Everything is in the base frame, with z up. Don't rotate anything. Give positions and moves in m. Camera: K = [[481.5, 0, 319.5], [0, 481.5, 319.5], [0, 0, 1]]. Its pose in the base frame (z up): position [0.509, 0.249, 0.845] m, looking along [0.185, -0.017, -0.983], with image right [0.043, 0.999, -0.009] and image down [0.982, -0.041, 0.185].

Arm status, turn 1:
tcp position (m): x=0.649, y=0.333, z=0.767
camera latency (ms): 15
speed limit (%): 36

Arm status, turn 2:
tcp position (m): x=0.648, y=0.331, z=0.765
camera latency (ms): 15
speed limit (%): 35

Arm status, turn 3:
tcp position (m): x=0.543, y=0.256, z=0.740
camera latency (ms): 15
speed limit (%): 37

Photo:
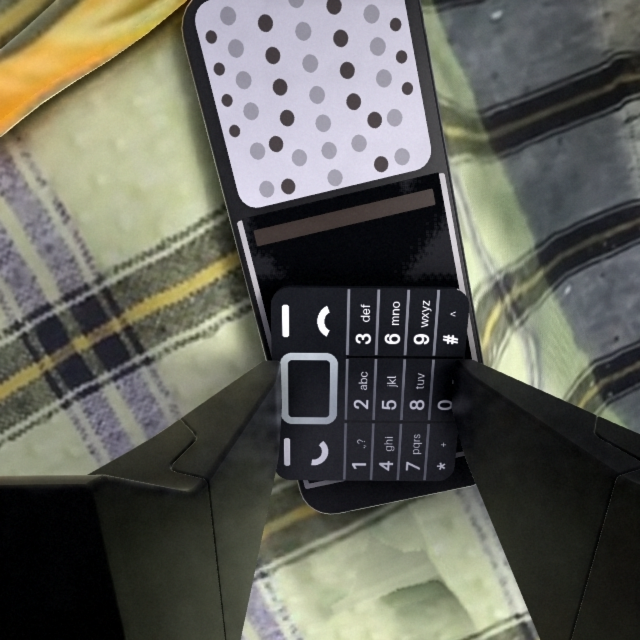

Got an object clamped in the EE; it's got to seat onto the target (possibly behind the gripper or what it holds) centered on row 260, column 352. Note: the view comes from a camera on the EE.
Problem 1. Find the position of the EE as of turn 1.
x=0.649, y=0.333, z=0.767
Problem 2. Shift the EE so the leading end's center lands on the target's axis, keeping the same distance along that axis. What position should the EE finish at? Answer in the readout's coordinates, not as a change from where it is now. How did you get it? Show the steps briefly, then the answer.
Now at x=0.543, y=0.256, z=0.740
Move by x=-0.028, y=-0.002, z=0.000
x: 0.543 - 0.028 = 0.515
y: 0.256 - 0.002 = 0.254
z: 0.740 + 0.000 = 0.740
Answer: x=0.515, y=0.254, z=0.740
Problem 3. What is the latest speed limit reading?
37%
